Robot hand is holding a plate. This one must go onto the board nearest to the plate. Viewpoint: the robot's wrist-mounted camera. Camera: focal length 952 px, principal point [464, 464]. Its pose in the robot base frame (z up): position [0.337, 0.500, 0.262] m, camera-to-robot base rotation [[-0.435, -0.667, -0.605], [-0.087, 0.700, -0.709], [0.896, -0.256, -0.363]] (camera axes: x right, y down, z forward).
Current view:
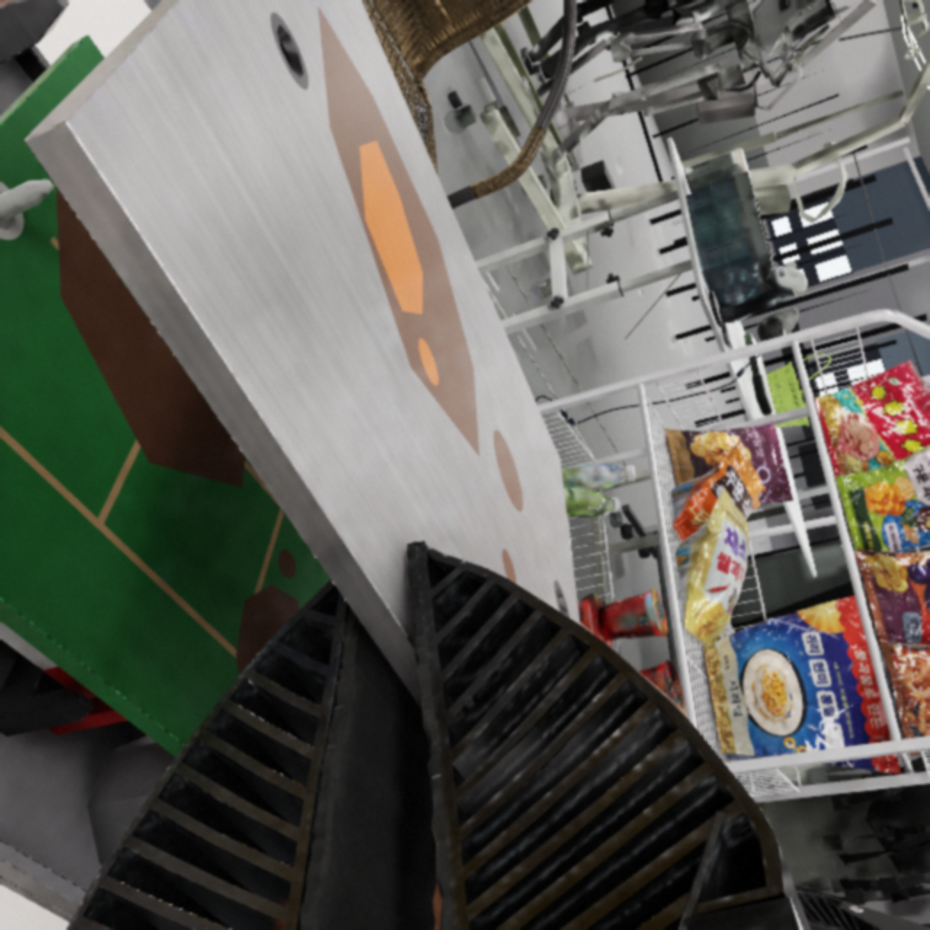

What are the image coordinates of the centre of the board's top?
[223, 464]
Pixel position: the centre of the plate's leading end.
[433, 392]
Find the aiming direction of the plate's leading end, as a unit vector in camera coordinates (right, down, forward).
[-0.93, 0.29, 0.24]
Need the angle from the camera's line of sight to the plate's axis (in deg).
75.9
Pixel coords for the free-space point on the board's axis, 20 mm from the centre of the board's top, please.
[314, 435]
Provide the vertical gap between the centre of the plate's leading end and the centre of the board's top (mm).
44.0
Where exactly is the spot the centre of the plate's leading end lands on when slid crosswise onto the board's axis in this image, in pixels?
[434, 397]
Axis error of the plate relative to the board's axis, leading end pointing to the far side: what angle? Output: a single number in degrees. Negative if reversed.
-7.7
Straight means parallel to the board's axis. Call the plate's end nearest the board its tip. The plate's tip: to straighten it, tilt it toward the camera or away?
Away, by 7.7°.
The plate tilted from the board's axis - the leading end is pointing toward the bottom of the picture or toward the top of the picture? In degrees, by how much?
0.7° down
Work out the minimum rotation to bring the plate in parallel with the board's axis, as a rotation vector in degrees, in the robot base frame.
[-7, 4, 0]
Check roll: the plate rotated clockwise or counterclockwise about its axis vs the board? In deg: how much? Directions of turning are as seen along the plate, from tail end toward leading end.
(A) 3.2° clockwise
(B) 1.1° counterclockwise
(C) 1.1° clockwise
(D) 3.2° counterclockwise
A
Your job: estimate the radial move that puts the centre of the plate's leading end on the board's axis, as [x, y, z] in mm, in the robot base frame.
[-0.5, 0.6, 0.0]
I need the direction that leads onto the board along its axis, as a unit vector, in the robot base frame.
[0.00, 0.00, -1.00]
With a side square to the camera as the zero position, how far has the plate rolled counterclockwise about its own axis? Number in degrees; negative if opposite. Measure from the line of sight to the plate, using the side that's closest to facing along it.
32.1
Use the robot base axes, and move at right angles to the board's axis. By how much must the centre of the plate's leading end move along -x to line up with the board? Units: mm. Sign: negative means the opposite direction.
0.5
